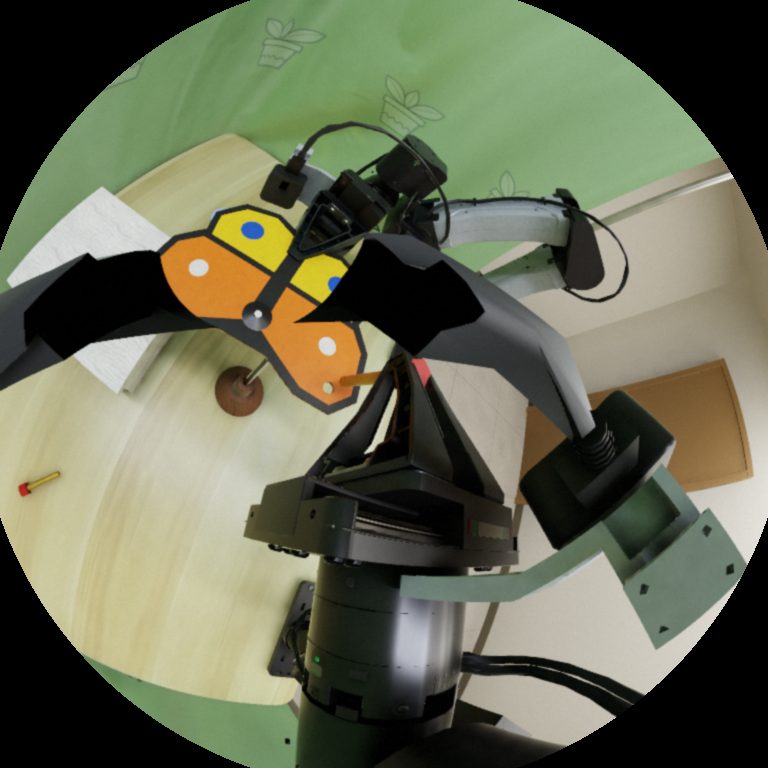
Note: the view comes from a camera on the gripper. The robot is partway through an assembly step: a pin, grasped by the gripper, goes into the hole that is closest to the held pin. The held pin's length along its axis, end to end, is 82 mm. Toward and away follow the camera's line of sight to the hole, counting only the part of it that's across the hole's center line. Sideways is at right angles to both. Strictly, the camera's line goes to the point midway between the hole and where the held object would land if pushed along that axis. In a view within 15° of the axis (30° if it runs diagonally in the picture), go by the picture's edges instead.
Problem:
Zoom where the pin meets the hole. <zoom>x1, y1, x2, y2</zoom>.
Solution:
<zoom>300, 320, 400, 420</zoom>
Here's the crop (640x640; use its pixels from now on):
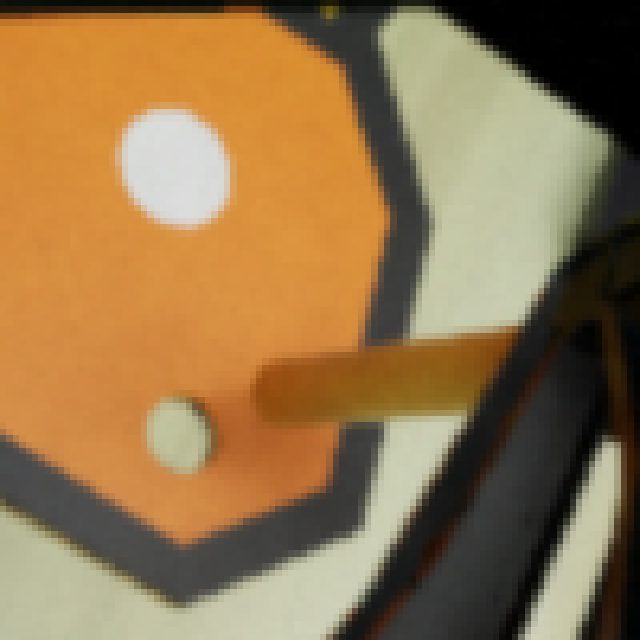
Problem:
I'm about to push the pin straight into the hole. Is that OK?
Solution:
Not yet. Tilt the pin's tail end 8 deg toward the top of the picture and 5 deg further from the camera, pivoting on its leading end. Shift the pin 4 mm nearer to the camera. Then slide it straight in.
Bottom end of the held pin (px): (275, 394)
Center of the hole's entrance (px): (182, 433)
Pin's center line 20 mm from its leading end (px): (364, 385)
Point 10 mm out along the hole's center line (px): (220, 416)
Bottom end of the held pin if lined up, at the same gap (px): (245, 404)
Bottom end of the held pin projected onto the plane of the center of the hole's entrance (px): (211, 423)
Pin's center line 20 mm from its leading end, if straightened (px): (367, 354)
